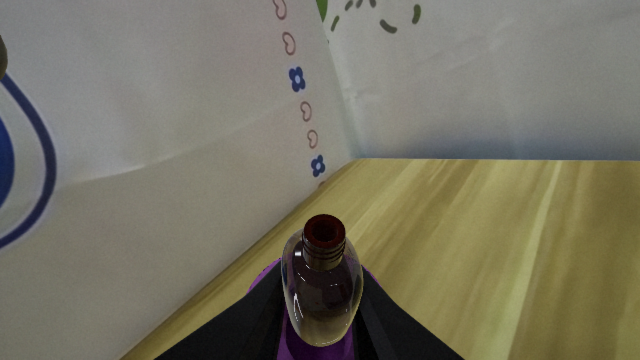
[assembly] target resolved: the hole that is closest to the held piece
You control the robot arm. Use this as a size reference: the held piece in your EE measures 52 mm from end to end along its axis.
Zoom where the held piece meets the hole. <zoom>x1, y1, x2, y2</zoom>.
<zoom>210, 140, 430, 360</zoom>
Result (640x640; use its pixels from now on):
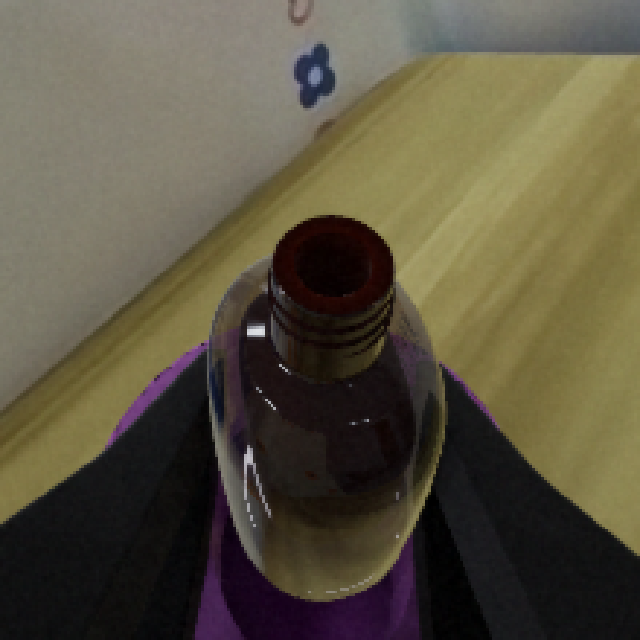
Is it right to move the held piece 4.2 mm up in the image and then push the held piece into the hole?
Not yet. That move goes the wrong way. Swing the held piece's back end 6 deg down in the image, pivoting on its leading end. Shift the held piece 4.2 mm down in the image. Then guide it straight in.
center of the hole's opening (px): [310, 526]
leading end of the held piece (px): [314, 479]
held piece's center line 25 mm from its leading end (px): [321, 396]
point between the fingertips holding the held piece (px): [319, 388]
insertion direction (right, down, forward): [-0.04, 0.64, 0.77]
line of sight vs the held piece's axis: 22 deg
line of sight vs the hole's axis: 13 deg
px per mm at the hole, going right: 6.7
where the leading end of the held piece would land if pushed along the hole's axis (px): [312, 495]
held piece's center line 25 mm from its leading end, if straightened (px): [322, 419]
